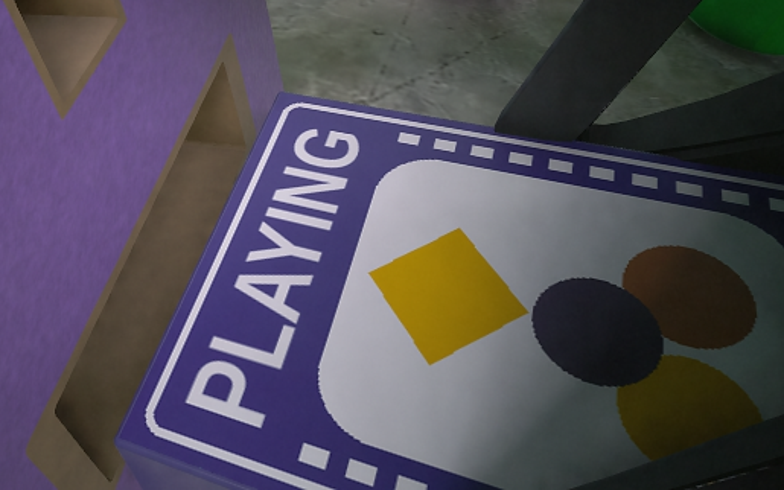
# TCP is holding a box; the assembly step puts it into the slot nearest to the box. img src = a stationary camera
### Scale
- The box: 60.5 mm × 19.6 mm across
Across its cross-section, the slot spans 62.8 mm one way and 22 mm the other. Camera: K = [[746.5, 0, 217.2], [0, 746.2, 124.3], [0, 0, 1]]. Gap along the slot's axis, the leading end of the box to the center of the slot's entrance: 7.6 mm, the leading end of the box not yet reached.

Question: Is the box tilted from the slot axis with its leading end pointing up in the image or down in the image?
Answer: up
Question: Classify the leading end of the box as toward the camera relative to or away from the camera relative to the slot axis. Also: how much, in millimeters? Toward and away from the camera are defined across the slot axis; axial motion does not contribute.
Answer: away, 1 mm
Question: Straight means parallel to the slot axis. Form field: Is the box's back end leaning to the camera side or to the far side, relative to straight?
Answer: The back end leans 2° to the far side.
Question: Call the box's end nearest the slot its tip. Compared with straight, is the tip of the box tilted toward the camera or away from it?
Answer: The tip is tilted 2° toward the camera.
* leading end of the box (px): [218, 272]
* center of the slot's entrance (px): [173, 248]
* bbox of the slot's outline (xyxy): [52, 59, 246, 484]
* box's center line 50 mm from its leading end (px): [586, 370]
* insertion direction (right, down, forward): [-0.92, -0.08, 0.37]
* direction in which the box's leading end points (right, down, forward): [-0.92, -0.17, 0.36]
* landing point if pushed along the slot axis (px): [172, 264]
